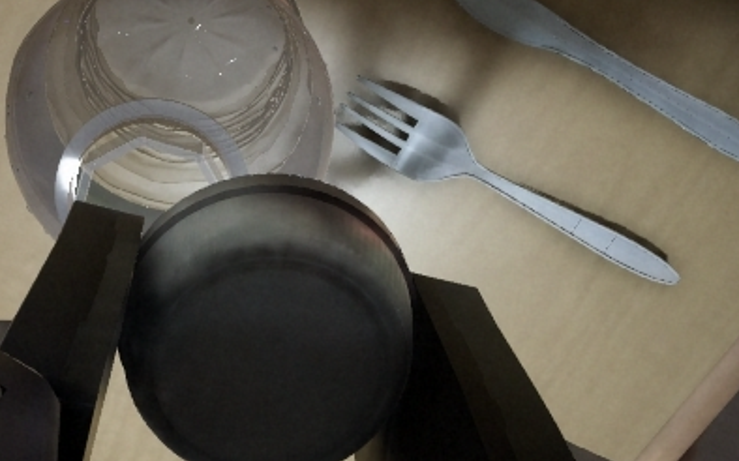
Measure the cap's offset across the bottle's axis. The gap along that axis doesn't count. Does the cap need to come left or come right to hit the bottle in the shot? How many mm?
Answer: Left, 14.4 mm
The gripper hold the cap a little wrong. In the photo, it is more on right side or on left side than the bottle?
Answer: Right side
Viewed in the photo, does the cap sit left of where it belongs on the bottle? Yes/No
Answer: No
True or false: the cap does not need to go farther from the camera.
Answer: False
